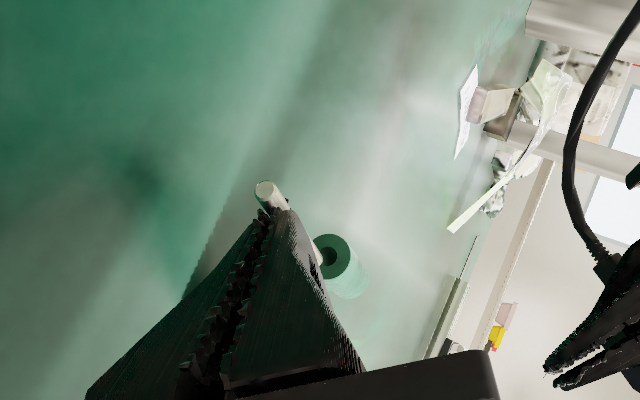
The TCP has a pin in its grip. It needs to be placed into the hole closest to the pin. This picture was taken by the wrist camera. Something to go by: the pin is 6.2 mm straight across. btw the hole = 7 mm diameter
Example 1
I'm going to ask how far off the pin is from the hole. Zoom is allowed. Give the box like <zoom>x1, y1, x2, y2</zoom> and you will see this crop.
<zoom>270, 200, 370, 300</zoom>
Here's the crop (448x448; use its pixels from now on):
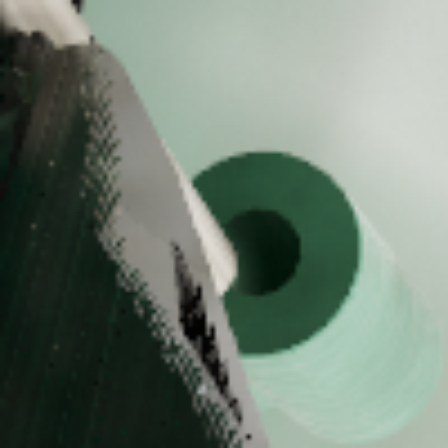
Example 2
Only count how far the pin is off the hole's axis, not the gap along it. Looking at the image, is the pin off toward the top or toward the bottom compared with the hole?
It's off toward the bottom of the image.
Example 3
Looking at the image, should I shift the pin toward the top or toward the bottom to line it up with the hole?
Shift it toward the top of the image.
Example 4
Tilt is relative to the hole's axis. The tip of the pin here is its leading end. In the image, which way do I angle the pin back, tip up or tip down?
Tip up
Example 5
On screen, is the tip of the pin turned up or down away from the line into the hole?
down
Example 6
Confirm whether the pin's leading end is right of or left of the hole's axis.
left
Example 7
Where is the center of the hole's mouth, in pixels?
(257, 252)
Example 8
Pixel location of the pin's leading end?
(197, 269)
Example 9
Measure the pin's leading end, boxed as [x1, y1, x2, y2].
[158, 231, 237, 308]
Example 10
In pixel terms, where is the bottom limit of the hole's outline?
(257, 296)
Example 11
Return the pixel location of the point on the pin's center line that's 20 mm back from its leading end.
(129, 172)
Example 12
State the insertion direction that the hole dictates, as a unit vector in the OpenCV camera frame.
[0.23, 0.31, 0.92]
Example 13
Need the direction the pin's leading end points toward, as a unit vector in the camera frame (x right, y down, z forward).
[0.22, 0.41, 0.88]
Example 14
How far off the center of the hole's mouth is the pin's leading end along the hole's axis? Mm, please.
7.5 mm
